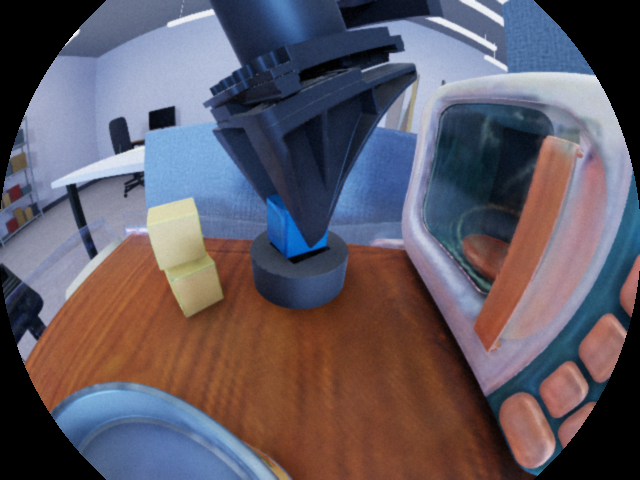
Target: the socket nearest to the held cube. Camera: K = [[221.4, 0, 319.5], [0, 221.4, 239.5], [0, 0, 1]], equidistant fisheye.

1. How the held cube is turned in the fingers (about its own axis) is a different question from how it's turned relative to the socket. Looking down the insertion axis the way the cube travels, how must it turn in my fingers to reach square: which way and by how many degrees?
Counterclockwise, 5 degrees

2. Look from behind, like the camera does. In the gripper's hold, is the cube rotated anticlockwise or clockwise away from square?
It's rotated clockwise by 5 degrees.

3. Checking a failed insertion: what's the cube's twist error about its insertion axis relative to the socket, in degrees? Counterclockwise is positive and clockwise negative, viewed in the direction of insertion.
-6°

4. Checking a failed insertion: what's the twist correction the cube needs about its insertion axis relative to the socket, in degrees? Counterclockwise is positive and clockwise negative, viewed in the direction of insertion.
6°

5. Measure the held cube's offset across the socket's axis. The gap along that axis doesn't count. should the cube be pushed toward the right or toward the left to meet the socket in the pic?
toward the right

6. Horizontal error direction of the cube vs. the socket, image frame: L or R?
L

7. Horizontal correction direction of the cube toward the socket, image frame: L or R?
R
